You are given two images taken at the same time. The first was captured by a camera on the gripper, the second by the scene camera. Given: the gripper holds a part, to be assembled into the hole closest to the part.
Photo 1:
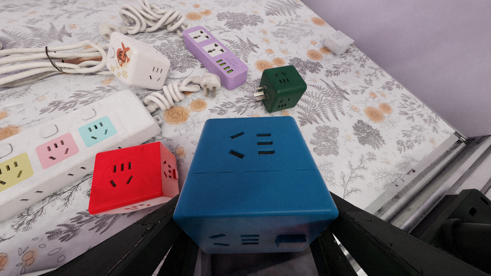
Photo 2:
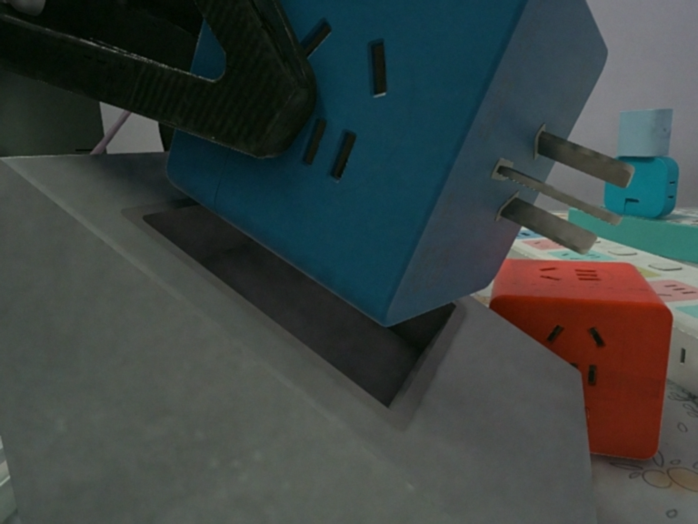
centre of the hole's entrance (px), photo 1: [247, 213]
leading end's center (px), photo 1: [251, 204]
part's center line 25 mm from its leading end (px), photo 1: [251, 187]
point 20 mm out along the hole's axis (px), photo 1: [246, 197]
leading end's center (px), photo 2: [340, 241]
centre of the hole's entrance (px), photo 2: [326, 269]
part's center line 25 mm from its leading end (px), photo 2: [381, 139]
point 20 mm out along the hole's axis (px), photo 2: [366, 201]
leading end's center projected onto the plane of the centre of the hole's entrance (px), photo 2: [321, 273]
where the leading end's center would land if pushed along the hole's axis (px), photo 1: [252, 211]
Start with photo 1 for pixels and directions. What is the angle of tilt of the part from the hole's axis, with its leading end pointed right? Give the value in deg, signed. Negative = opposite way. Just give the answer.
0
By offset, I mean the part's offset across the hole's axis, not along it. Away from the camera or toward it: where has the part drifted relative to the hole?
Away from it
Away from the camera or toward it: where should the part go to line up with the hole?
Toward it
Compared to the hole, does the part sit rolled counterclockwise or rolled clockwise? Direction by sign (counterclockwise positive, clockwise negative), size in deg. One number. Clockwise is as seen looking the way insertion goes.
-13
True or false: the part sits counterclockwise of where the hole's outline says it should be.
False.
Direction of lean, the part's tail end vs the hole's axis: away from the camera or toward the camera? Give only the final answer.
toward
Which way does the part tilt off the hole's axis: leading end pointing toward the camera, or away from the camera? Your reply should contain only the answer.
away
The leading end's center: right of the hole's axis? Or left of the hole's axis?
right
